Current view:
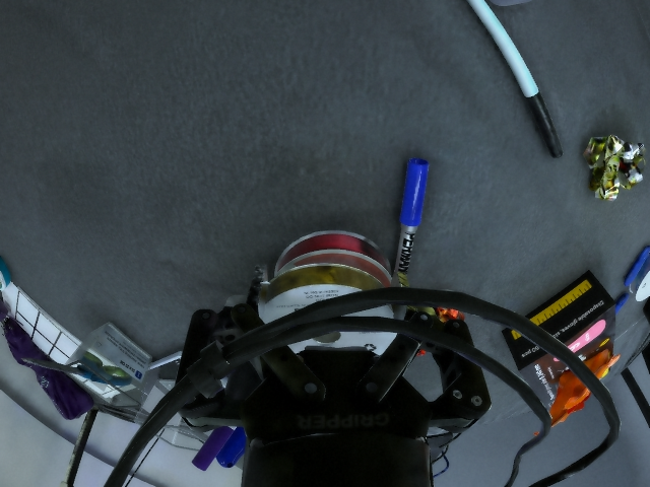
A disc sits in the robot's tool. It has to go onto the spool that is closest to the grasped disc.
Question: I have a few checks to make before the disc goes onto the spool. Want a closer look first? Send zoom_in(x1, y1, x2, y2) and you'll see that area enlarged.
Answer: zoom_in(210, 150, 450, 390)
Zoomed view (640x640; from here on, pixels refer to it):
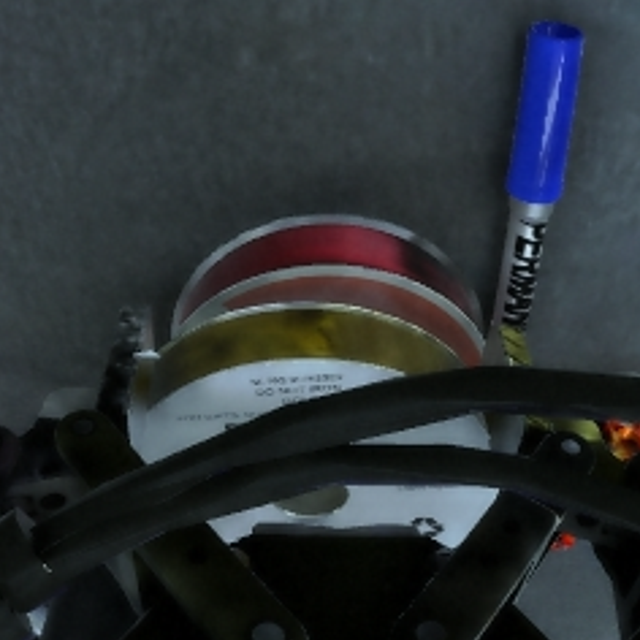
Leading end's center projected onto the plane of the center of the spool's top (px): [307, 402]
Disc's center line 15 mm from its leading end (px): [305, 478]
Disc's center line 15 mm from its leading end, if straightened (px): [305, 477]
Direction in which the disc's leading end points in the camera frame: [0.01, -0.59, 0.80]
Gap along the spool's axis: 13.2 mm
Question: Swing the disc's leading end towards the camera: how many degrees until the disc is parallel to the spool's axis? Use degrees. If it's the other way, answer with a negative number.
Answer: -2
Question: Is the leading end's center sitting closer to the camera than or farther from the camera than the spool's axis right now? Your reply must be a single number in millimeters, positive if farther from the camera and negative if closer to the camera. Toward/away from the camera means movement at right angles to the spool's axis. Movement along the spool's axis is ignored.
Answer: -1.3
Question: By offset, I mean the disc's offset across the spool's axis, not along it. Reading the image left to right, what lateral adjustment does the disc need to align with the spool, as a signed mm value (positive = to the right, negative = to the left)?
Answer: +5.5 mm
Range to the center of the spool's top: 23.1 cm
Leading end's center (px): [306, 436]
